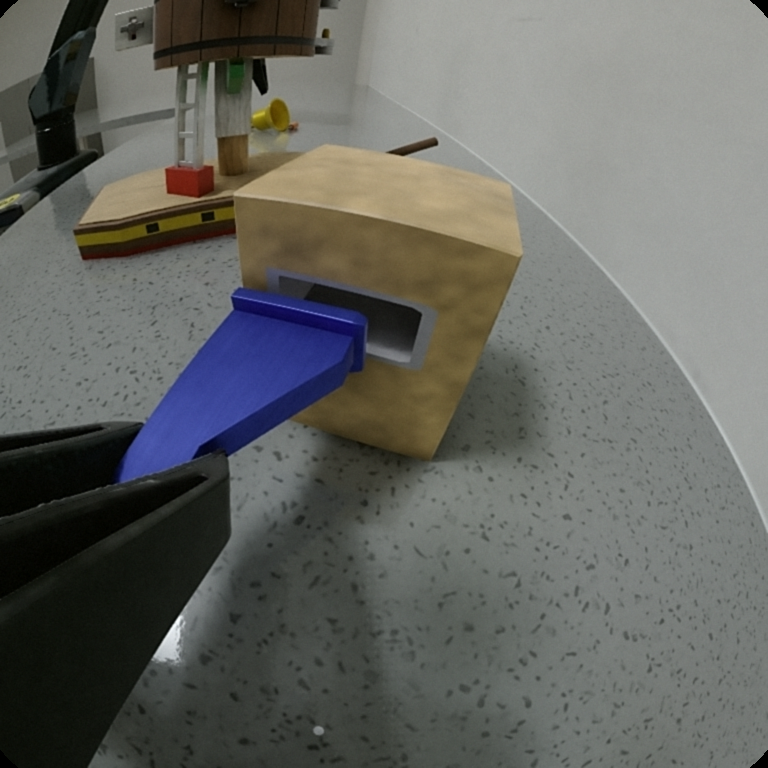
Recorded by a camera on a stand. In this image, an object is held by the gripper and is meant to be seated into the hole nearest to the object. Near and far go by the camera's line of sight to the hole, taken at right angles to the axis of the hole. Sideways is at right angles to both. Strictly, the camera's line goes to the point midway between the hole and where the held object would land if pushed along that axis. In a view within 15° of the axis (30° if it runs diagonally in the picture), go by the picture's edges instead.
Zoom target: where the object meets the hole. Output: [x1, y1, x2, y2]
[190, 200, 590, 600]
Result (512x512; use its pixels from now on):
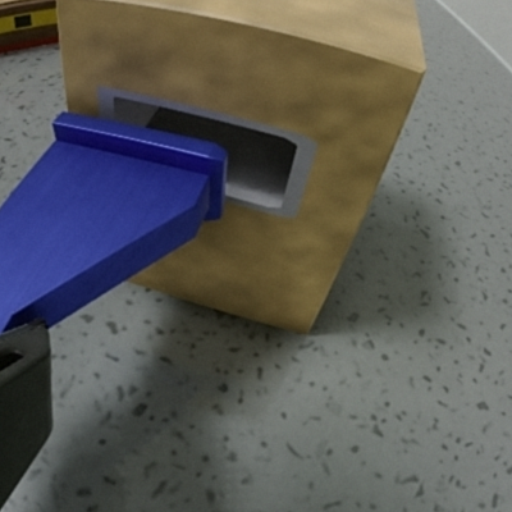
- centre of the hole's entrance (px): (198, 153)
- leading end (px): (143, 159)
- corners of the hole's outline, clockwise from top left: (113, 96), (298, 141), (280, 210), (117, 166)
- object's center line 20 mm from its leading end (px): (93, 237)
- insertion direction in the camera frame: [0.25, -0.71, 0.66]
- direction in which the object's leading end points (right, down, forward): [0.26, -0.72, 0.64]
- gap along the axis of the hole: 2.3 mm
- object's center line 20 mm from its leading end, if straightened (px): (94, 236)
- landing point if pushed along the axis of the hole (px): (148, 152)

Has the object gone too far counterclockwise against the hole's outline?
Yes

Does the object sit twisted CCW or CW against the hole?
It sits twisted 2.6° CCW.

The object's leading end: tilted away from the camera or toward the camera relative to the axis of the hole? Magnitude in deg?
1.4 degrees toward

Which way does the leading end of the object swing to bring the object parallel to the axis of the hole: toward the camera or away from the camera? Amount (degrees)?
1.4 degrees away

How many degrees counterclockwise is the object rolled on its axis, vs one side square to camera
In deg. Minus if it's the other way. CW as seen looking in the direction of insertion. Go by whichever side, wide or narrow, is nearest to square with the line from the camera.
+28.8

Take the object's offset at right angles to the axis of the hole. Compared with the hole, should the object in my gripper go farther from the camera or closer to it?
It should go closer to the camera.

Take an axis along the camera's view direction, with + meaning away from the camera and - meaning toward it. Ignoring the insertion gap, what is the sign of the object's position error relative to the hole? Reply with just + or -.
+

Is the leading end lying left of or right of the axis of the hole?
left
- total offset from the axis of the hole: 10.4 mm
